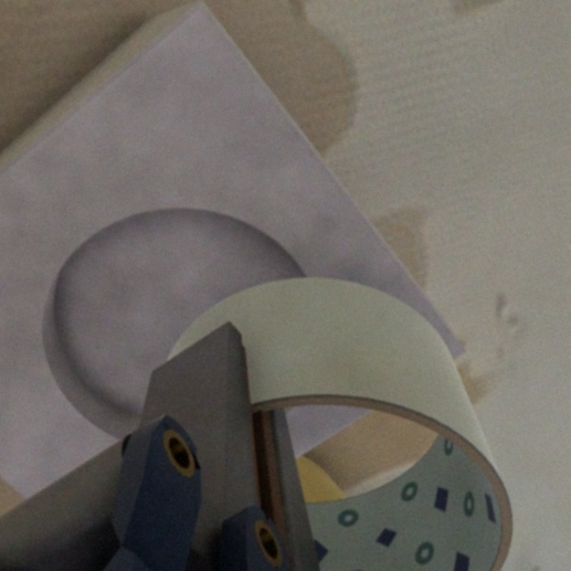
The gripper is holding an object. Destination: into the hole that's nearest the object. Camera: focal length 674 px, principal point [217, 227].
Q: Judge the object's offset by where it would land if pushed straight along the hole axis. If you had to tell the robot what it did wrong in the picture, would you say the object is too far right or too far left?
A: I'd say it's too far right.
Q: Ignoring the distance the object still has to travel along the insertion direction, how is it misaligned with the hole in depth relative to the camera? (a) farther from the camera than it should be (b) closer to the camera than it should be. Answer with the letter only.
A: a
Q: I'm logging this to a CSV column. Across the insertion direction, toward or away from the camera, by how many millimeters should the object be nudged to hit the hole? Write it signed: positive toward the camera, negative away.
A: 6.2
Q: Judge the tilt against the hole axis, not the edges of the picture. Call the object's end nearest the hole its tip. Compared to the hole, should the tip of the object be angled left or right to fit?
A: Left.
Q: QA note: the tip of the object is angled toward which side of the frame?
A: Right
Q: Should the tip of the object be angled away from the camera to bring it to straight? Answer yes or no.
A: yes
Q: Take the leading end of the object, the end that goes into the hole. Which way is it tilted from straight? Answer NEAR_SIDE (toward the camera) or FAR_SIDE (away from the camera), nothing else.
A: NEAR_SIDE
